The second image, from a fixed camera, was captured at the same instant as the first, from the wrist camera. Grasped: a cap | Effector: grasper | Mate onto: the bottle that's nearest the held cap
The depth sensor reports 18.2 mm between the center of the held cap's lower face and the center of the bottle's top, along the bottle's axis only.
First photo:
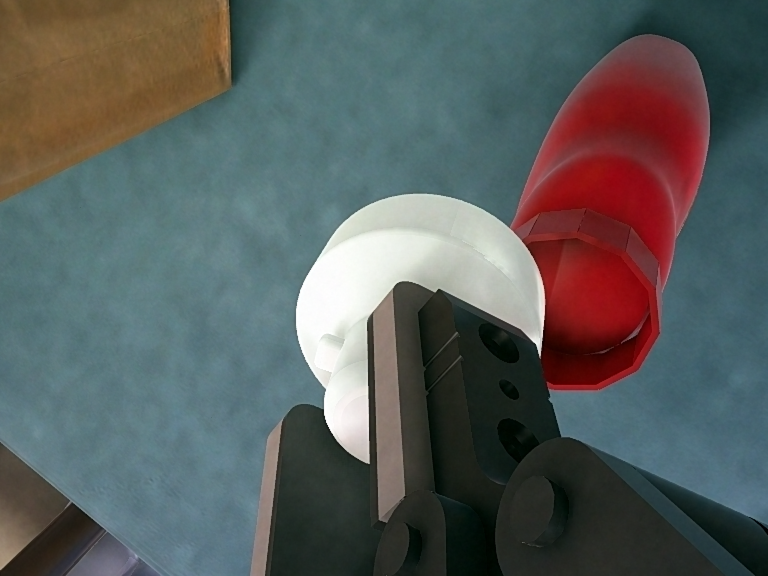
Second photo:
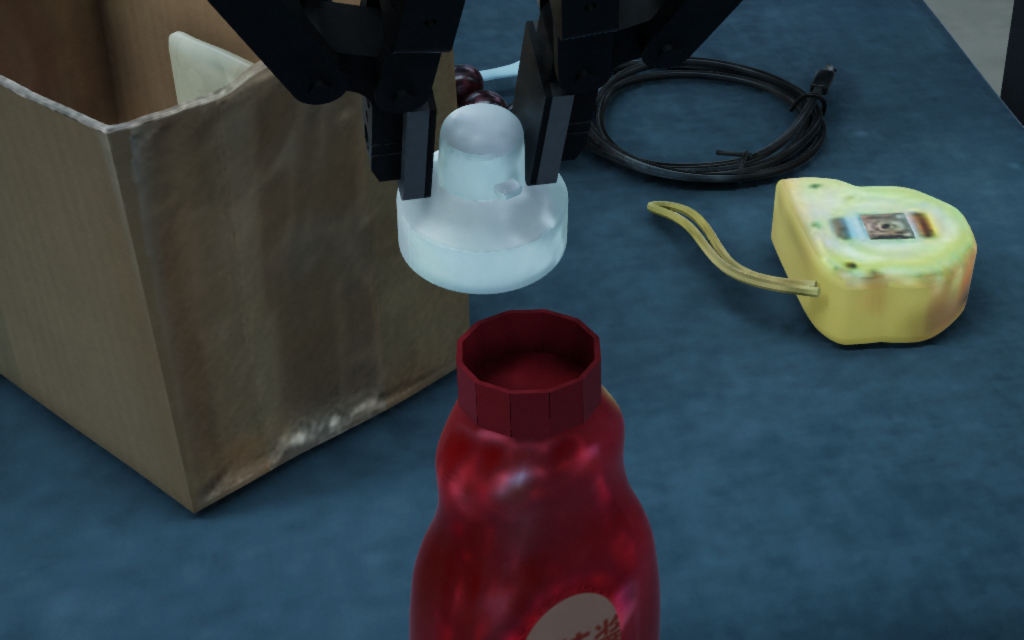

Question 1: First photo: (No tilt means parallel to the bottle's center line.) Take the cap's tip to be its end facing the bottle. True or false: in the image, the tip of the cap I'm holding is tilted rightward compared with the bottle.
False
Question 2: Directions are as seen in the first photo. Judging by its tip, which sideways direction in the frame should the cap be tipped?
Right
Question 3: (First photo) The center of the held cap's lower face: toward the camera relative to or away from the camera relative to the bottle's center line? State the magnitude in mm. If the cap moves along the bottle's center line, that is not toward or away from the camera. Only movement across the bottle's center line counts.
Toward, 1.3 mm
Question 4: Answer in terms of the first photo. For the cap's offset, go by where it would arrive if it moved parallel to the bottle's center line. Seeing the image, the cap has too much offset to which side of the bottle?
The left
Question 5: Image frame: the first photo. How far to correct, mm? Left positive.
-24.8 mm
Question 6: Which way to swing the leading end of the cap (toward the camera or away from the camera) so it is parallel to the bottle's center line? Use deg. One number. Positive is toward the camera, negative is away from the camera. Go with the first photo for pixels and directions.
-2
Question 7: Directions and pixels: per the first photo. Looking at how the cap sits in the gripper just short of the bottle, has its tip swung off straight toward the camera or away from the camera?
Its tip has swung 2° toward the camera.
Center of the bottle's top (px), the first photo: (564, 315)
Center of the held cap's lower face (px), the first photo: (428, 297)
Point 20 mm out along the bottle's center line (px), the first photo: (549, 367)
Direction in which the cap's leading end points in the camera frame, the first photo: [0.23, -0.51, 0.83]
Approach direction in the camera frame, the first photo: [0.34, -0.42, 0.84]
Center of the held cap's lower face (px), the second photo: (482, 238)
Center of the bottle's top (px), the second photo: (528, 349)
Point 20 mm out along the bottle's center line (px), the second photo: (526, 282)
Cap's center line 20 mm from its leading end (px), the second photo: (482, 176)
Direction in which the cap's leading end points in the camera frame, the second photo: [0.00, 0.73, 0.69]
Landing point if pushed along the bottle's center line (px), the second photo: (485, 299)
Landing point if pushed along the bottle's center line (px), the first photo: (454, 258)
